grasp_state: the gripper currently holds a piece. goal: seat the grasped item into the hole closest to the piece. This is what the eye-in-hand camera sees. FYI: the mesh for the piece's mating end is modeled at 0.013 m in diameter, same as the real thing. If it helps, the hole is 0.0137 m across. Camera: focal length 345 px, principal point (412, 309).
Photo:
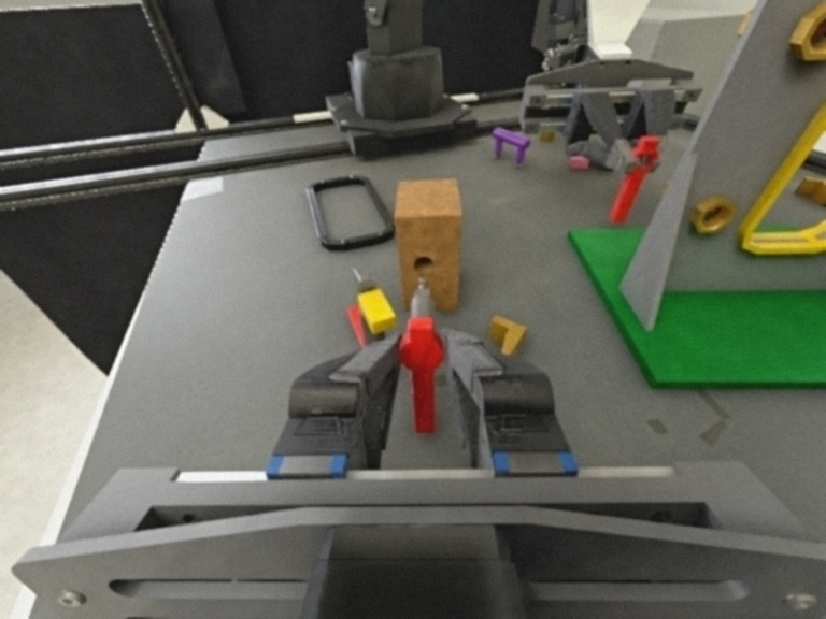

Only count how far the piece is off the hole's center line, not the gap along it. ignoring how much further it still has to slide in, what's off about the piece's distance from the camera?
it's too far
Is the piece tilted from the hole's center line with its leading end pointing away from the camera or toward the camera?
Away
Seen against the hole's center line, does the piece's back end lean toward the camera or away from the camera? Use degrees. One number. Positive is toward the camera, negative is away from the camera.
+12.2
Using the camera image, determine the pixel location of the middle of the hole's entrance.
(423, 265)
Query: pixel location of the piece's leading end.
(422, 283)
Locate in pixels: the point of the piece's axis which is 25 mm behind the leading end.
(422, 303)
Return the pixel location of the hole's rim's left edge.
(413, 265)
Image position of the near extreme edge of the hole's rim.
(423, 256)
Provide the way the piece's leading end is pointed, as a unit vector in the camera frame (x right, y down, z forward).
[0.03, -0.52, 0.85]
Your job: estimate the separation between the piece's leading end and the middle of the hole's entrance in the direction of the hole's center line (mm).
17
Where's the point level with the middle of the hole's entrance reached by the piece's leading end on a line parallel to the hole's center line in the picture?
(422, 267)
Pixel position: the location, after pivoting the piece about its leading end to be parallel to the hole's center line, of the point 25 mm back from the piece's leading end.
(422, 310)
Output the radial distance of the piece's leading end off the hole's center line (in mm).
2
